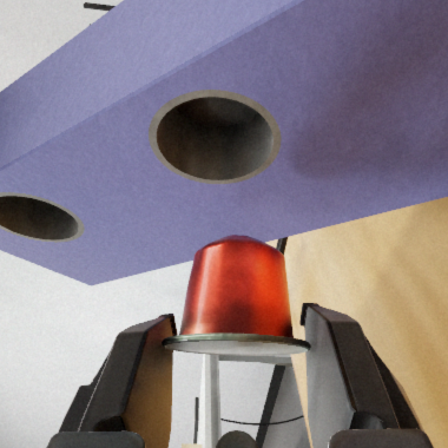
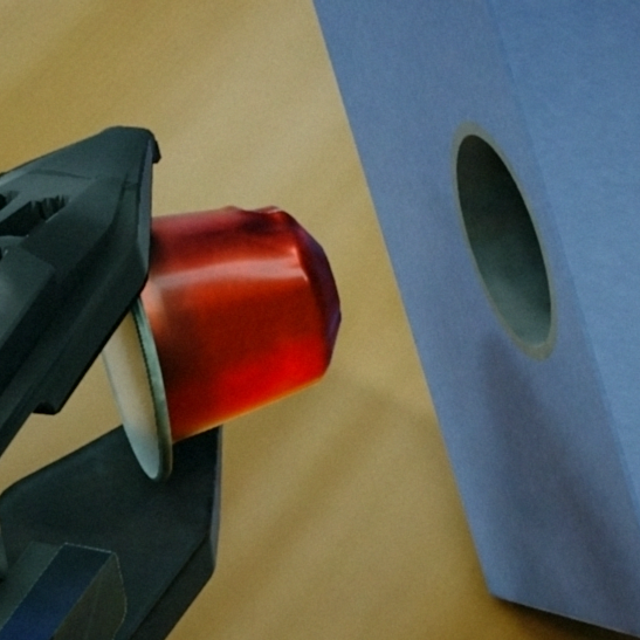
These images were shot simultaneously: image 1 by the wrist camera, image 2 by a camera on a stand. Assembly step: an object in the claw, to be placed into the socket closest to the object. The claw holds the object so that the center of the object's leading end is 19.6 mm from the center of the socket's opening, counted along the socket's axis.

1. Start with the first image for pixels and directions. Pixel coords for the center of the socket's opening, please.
(215, 144)

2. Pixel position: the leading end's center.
(238, 243)

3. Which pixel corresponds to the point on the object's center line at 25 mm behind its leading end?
(236, 340)

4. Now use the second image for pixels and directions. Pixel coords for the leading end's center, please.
(328, 285)

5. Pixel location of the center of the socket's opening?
(503, 241)

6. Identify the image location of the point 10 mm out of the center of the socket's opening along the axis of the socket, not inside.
(429, 265)

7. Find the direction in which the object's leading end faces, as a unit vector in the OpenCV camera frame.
[0.95, -0.25, 0.17]

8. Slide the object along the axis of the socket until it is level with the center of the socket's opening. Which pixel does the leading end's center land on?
(471, 237)

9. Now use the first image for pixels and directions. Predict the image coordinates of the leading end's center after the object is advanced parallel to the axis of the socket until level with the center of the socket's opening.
(240, 173)

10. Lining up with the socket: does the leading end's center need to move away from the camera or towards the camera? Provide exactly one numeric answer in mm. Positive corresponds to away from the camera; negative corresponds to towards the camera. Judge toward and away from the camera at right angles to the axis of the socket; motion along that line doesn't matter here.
-11

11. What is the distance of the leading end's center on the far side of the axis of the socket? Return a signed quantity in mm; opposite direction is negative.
11

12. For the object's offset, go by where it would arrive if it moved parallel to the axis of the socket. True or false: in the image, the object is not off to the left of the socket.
True

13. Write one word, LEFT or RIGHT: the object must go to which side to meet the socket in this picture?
LEFT

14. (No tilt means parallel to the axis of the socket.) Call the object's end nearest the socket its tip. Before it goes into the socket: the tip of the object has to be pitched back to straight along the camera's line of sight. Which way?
Away from the lens

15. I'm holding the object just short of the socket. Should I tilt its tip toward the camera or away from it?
Away from the camera.

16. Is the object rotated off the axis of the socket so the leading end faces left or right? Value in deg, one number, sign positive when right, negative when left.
0

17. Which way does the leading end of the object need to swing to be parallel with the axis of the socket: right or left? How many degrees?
0°
